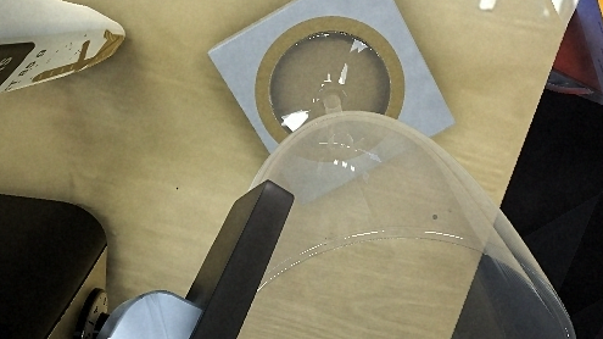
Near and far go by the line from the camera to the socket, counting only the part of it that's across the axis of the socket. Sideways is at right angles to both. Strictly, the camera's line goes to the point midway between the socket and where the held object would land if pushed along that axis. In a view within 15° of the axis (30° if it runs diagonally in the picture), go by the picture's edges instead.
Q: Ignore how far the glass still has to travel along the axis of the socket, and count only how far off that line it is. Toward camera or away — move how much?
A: 1.3 mm away from the camera.
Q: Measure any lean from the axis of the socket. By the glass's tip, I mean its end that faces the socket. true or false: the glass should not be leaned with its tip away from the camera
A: false
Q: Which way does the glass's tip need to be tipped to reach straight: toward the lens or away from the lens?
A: Away from the lens, by 2°.
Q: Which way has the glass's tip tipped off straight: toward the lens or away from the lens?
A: Toward the lens, by 2°.
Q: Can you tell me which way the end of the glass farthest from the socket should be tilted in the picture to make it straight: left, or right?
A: Right
